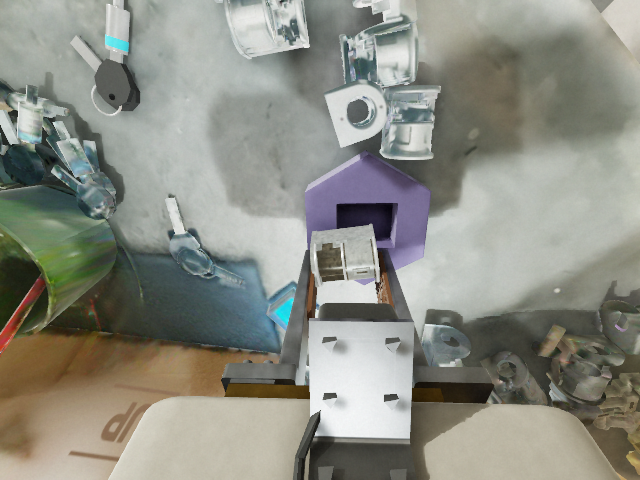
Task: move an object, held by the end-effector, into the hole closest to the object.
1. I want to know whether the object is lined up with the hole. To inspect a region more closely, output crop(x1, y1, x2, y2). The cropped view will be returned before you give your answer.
crop(220, 120, 420, 320)
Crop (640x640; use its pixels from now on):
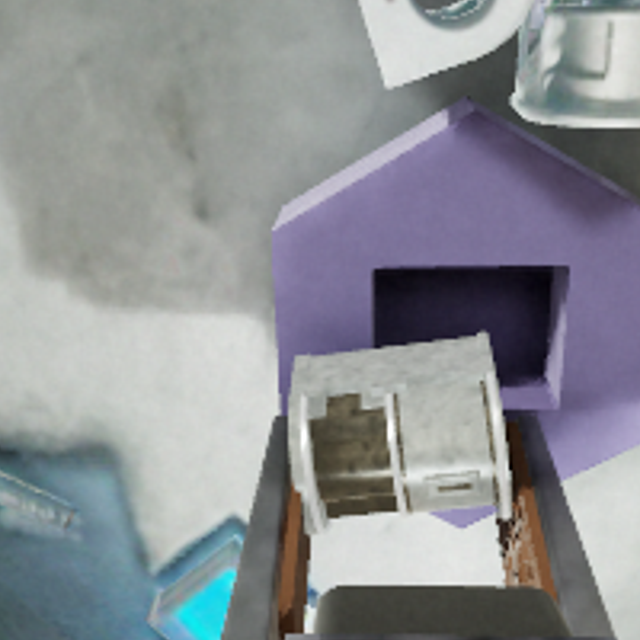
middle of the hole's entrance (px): (467, 339)
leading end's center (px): (398, 405)
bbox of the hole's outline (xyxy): [371, 265, 570, 409]
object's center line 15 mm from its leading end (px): (400, 449)
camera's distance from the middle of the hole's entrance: 19.1 cm

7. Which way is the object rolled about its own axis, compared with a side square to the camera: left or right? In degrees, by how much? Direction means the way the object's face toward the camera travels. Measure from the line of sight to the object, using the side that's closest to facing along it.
5° left

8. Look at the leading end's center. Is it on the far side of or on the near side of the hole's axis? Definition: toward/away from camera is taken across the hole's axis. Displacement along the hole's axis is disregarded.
far side

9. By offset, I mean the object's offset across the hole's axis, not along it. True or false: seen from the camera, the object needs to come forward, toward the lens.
True

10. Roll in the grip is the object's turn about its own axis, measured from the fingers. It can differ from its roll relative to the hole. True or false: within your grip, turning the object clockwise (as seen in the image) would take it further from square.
False

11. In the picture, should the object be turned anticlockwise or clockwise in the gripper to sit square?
clockwise

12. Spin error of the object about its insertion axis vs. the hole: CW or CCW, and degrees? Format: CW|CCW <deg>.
CCW 8

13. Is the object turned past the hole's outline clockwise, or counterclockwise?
counterclockwise

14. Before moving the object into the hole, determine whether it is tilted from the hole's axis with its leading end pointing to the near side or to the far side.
near side

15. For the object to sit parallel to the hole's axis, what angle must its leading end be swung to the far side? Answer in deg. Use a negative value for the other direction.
+9
